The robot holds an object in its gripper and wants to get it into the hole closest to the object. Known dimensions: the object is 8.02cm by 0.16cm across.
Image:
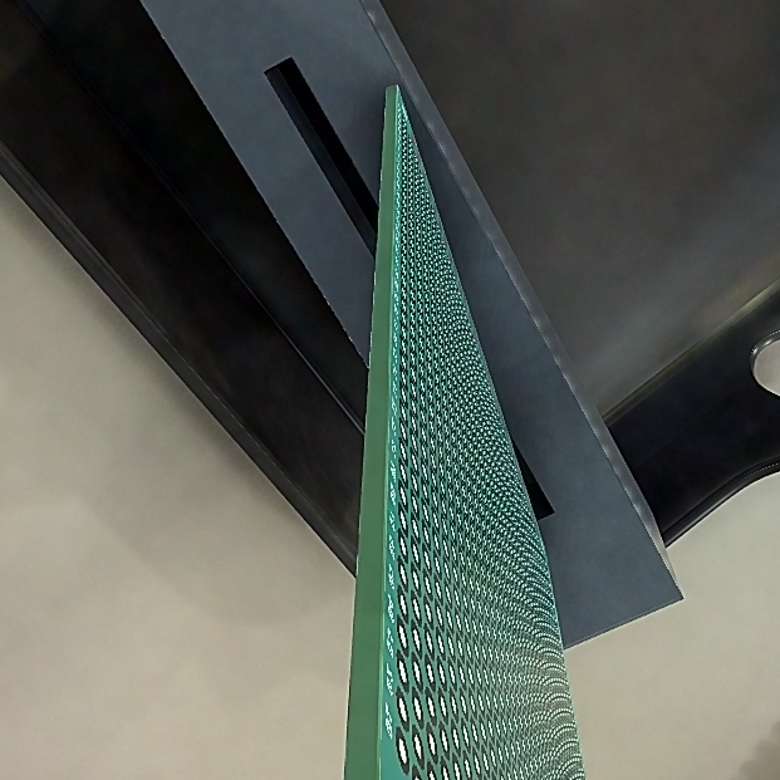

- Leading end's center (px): x=473, y=340
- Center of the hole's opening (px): x=422, y=312
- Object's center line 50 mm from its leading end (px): x=498, y=546
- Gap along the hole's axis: 0.4 mm
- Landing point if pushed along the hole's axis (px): x=473, y=339
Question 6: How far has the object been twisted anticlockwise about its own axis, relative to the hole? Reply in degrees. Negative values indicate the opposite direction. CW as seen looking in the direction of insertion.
-11
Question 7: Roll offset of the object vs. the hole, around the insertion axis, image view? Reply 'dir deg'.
cw 11
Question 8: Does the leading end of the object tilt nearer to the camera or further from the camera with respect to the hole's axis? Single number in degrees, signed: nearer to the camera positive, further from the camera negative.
1
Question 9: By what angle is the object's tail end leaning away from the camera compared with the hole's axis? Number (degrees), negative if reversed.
1
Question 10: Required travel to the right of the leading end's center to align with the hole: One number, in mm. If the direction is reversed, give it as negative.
-7.0
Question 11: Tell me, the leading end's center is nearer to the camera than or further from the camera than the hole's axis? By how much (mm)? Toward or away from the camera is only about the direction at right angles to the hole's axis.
Further, 5.2 mm
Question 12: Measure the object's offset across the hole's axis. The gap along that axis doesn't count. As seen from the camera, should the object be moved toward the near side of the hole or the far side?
near
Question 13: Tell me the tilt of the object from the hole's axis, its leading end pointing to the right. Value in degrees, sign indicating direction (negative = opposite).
1
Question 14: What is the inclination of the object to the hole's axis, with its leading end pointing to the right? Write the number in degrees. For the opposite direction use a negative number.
1
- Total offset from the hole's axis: 8.7 mm
